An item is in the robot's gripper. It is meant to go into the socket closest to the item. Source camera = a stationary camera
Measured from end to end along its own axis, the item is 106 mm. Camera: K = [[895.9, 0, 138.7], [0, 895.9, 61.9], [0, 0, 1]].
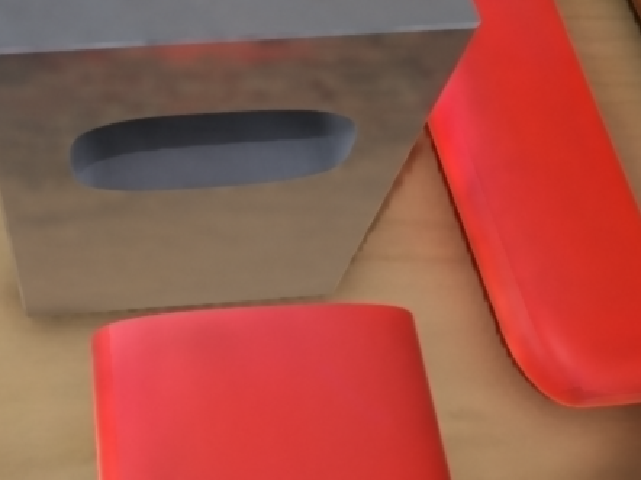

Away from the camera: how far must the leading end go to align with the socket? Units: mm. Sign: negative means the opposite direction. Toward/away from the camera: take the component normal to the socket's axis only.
9.7
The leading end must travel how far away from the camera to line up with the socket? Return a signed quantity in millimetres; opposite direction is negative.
9.7
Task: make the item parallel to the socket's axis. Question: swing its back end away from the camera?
Yes
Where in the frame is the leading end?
(251, 335)
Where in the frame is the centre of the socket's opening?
(213, 152)
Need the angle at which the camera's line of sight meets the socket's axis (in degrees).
61.2 degrees
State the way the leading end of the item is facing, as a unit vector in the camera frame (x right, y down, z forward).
[-0.08, -0.79, 0.61]
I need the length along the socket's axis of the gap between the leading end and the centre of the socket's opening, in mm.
33.4 mm
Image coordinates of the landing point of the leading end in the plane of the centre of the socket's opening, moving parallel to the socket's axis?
(216, 120)
